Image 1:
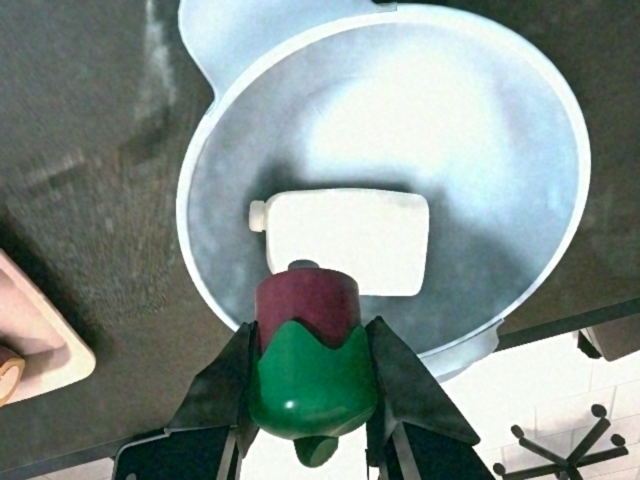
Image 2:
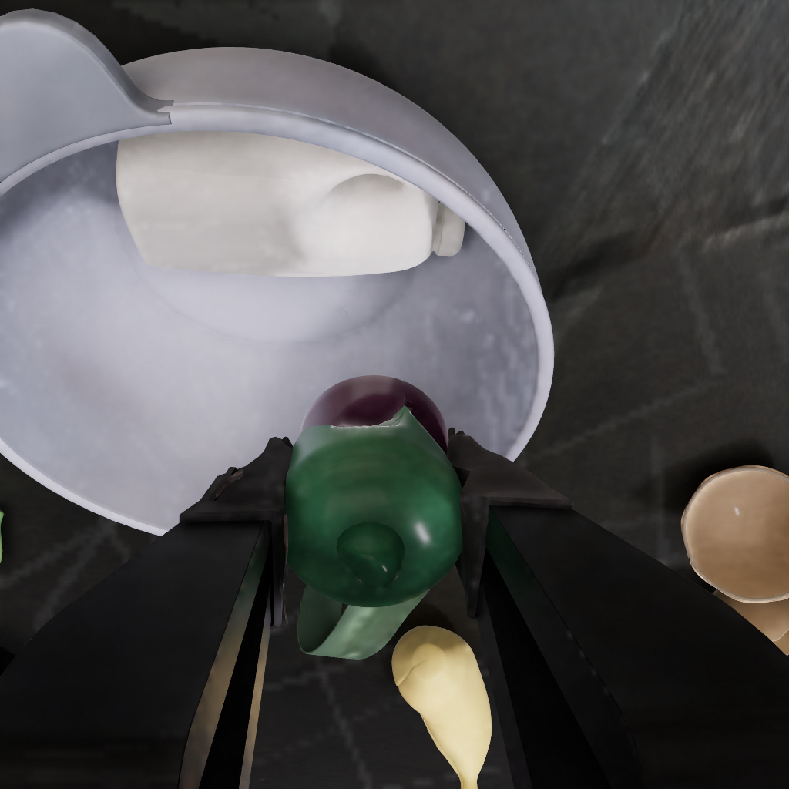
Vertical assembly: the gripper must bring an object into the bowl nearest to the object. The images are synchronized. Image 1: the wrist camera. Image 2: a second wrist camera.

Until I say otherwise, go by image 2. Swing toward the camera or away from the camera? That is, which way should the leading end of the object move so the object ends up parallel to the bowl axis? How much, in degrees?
Toward, 23°

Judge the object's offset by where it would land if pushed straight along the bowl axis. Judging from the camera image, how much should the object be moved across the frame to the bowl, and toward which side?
24.0 mm toward the left

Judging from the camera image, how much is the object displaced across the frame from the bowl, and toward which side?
24.0 mm toward the right

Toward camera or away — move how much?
6.3 mm away from the camera.

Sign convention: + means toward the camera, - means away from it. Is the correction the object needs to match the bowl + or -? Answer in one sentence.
The correction is -.

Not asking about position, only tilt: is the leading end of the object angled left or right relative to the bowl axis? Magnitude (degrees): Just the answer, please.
Right, 3°
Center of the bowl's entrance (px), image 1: (385, 239)
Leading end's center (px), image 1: (306, 289)
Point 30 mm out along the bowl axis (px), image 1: (413, 311)
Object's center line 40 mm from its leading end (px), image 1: (316, 464)
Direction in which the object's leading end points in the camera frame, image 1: [-0.07, -0.85, 0.53]
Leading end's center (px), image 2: (373, 441)
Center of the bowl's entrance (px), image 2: (251, 389)
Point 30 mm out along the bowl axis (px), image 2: (235, 513)
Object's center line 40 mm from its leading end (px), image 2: (372, 570)
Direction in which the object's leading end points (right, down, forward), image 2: [-0.02, -0.41, 0.91]
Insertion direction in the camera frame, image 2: [-0.02, -0.74, 0.68]
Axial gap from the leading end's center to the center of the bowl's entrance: 16.8 mm
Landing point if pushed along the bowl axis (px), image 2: (373, 375)
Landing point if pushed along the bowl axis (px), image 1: (304, 252)
